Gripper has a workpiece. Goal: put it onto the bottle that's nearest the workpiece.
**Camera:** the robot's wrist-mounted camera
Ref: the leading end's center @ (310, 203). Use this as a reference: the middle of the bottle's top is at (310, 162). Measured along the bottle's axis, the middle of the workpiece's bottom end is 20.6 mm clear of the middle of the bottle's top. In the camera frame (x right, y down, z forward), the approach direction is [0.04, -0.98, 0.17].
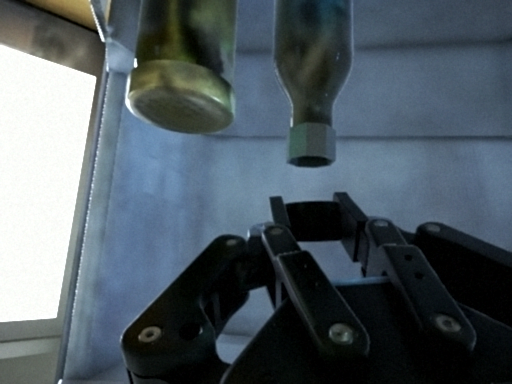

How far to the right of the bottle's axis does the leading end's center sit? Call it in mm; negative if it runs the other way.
0
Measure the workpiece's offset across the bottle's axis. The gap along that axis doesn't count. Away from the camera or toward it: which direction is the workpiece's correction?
Toward the camera.
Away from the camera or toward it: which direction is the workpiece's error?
Away from the camera.
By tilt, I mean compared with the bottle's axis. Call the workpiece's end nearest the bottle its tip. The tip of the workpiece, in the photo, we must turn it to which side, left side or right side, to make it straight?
right
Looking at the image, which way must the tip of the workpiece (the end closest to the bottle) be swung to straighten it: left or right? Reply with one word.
right
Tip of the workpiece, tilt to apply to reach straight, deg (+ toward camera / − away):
-3°
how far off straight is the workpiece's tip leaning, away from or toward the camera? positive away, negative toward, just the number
-3°
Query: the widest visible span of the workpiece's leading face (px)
59 px
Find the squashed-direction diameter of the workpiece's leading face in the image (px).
5 px
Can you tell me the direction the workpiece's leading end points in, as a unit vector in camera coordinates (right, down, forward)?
[-0.03, -0.99, 0.13]
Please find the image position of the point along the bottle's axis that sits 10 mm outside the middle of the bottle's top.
(309, 180)
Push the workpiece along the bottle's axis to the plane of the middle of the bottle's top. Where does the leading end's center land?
(310, 166)
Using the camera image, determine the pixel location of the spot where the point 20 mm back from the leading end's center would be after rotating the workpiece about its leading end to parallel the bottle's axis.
(309, 241)
